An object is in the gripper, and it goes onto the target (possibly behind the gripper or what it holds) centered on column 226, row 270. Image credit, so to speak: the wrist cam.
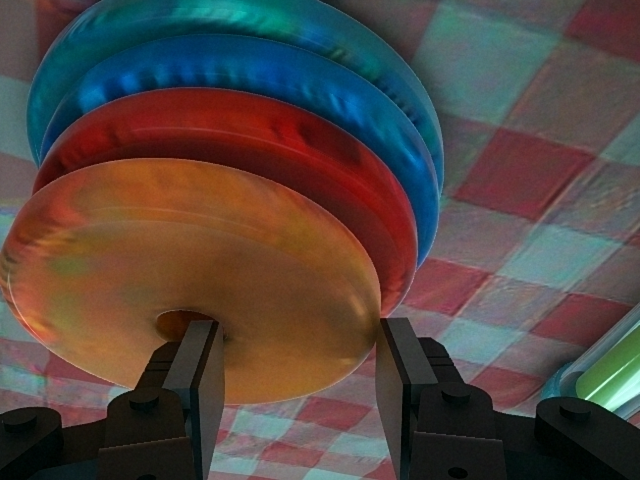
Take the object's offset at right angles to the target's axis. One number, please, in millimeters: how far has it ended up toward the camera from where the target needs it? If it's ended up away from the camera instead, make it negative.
+4.5 mm
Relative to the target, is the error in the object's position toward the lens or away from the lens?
Toward the lens
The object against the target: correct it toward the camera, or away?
away
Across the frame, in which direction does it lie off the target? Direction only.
left
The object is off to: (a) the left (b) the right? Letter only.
a
